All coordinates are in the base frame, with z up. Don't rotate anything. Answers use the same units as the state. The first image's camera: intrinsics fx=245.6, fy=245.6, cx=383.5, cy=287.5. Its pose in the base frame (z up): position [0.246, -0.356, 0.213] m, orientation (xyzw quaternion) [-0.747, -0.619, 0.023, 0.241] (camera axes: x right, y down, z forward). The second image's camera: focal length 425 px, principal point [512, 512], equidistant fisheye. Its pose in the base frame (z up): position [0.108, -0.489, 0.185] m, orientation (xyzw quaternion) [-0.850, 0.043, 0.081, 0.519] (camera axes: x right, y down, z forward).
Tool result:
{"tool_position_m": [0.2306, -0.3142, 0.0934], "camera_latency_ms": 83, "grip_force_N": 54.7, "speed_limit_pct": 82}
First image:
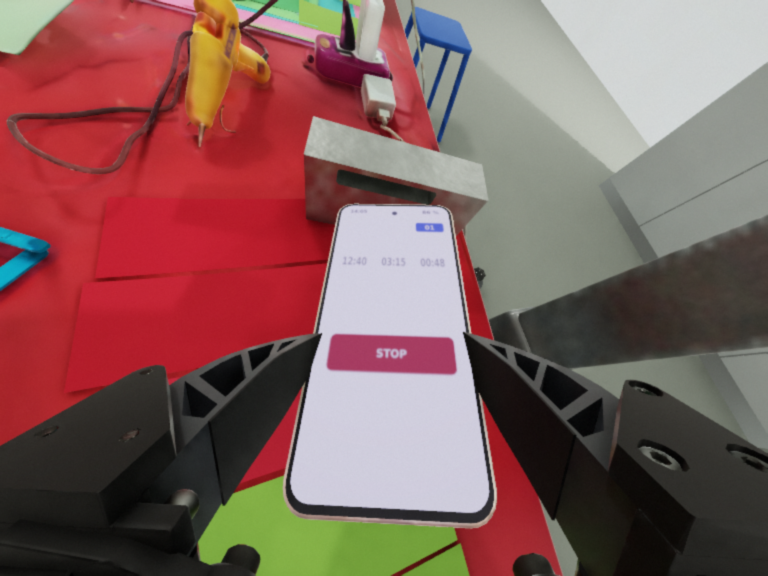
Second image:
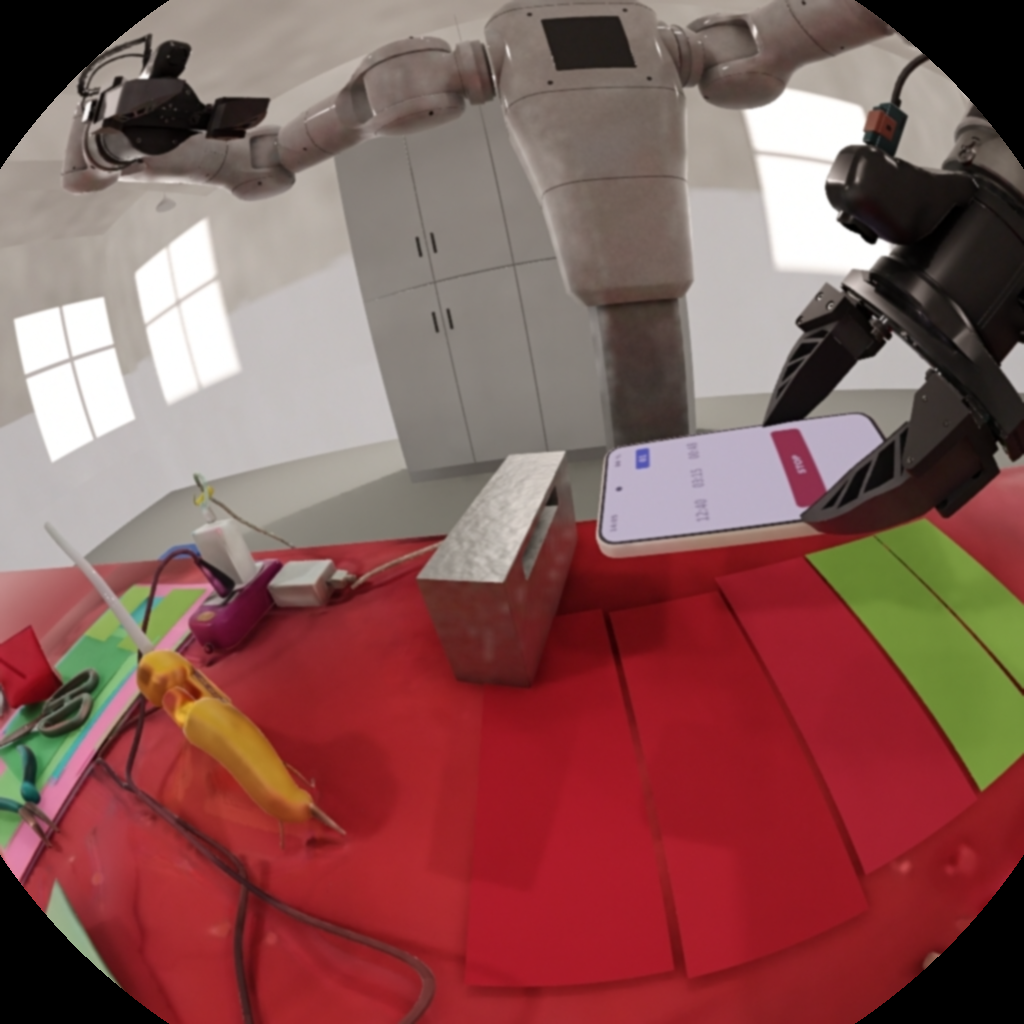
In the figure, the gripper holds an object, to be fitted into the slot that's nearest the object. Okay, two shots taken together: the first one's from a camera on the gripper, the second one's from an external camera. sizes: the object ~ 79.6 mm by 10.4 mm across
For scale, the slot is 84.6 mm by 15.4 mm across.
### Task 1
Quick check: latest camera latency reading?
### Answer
83 ms
